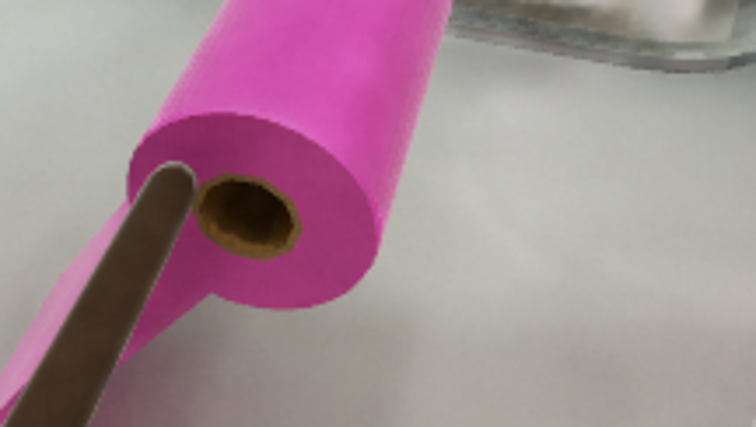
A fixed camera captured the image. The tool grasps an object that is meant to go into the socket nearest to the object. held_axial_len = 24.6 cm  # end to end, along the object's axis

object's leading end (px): (178, 176)
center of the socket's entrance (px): (245, 217)
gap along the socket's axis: 2 mm
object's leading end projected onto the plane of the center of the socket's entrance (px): (188, 157)

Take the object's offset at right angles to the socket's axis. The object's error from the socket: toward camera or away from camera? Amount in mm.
Toward camera, 3 mm.

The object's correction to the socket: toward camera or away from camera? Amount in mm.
Away from camera, 3 mm.

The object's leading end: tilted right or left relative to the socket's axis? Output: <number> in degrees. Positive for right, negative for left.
0

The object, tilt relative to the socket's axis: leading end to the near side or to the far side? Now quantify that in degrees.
1° to the far side
